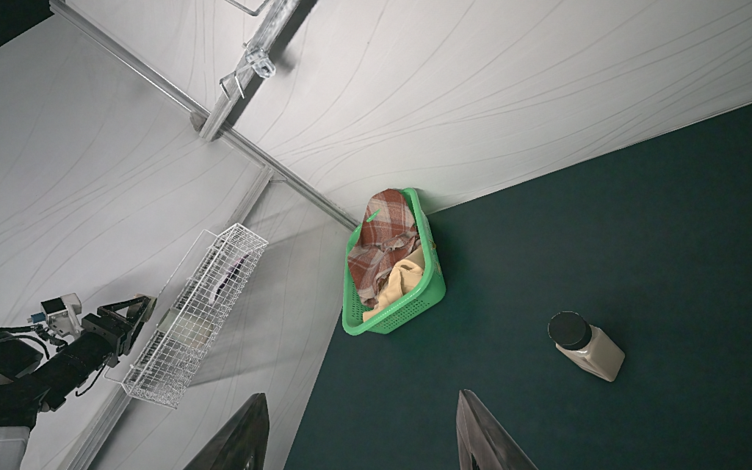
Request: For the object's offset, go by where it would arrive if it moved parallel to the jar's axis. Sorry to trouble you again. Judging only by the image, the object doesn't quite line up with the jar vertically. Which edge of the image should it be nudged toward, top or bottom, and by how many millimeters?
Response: Bottom, 5 mm
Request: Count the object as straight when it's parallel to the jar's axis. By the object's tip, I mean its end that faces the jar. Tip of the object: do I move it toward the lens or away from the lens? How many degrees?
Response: Away from the lens, 11°
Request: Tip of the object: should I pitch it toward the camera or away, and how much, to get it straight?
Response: Away, 11°
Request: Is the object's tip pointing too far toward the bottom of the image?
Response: No
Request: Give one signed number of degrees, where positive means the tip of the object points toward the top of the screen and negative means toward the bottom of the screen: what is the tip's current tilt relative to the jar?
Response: 12
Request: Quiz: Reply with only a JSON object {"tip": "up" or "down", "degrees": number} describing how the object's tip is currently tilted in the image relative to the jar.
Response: {"tip": "up", "degrees": 12}
